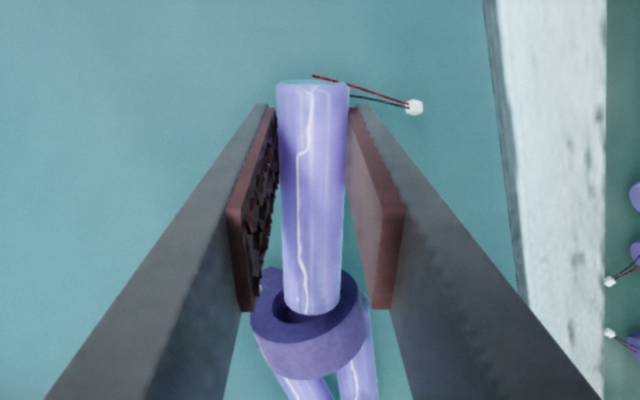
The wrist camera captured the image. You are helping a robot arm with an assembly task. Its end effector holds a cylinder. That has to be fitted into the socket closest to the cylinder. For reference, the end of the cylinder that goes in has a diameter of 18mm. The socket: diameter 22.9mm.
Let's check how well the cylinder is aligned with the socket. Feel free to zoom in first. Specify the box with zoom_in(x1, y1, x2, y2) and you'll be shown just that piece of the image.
zoom_in(120, 90, 420, 390)
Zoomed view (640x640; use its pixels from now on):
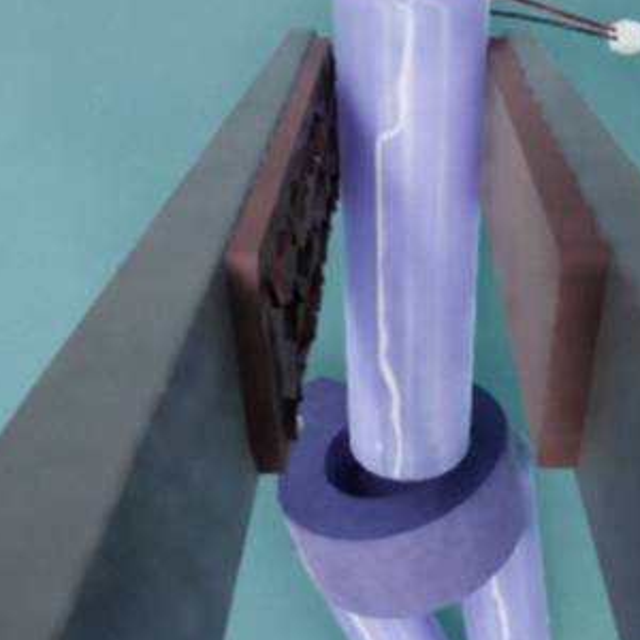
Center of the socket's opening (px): (390, 445)
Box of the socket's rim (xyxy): [324, 401, 458, 498]
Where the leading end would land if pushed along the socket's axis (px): (417, 468)
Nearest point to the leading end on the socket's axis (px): (382, 422)
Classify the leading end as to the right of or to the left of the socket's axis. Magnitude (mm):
2.9 mm right
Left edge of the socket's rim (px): (323, 470)
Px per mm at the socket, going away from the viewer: 3.8
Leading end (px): (409, 443)
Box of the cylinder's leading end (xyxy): [350, 407, 468, 486]
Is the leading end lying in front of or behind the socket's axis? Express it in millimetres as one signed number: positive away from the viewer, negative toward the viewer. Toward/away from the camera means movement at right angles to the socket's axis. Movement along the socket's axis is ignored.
-7.5
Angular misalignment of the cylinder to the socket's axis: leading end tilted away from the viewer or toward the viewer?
Away
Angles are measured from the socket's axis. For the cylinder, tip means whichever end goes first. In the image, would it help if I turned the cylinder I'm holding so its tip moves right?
Yes
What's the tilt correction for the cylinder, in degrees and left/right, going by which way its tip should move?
14° right
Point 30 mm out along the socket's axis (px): (337, 289)
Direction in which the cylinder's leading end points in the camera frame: [-0.02, 0.92, 0.40]
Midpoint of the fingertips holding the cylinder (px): (410, 107)
